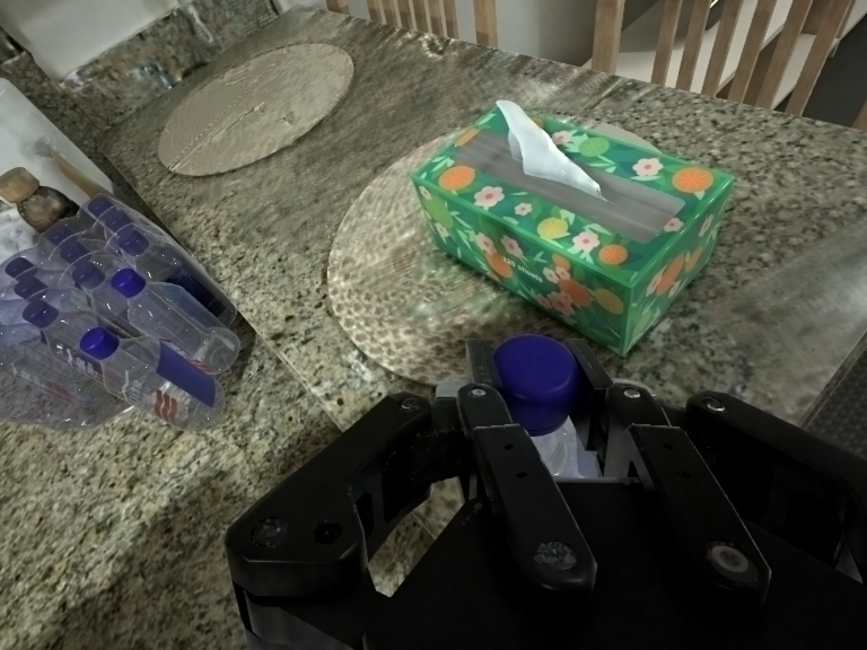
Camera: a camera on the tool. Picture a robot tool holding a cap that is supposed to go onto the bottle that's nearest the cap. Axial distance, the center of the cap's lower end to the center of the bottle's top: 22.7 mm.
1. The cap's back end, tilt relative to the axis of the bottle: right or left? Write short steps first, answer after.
Bottom at (527, 400)
20 mm back along its center line: (535, 364)
If it were straight, that would be at (520, 373)
The difference has a component of 16.7 px right
At about 3.19 px/mm, that's 16.7 / 3.19 = 5.2 mm
Its back end leans asin(5.2 / 20) = 15° that way, so its bottom points left
Answer: Right
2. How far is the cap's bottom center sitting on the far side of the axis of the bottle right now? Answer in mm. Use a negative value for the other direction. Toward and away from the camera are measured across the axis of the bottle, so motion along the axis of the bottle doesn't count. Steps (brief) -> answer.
Bottom at (527, 400), bottle at (531, 437)
Gap along the axis ≈ 22.7 mm
Pushed straight on, it lands at (533, 425)
Its miss has a component of 12.0 px to the far side
Scale that way ≈ 2.49 px/mm
Offset = 12.0 / 2.49 = 4.8 mm
Answer: 4.8
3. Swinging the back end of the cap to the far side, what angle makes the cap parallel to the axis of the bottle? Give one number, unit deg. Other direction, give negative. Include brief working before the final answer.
Bottom at (527, 400)
20 mm back along its center line: (535, 364)
If it were straight, that would be at (520, 373)
The difference has a component of 7.2 px to the far side
At about 2.78 px/mm, that's 7.2 / 2.78 = 2.6 mm
Its back end leans asin(2.6 / 20) = 7° that way, so its bottom points to the near side
Answer: -7
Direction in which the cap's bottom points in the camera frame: [0.02, 0.70, 0.72]
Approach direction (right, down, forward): [0.26, 0.55, 0.79]
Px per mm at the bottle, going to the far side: 2.5
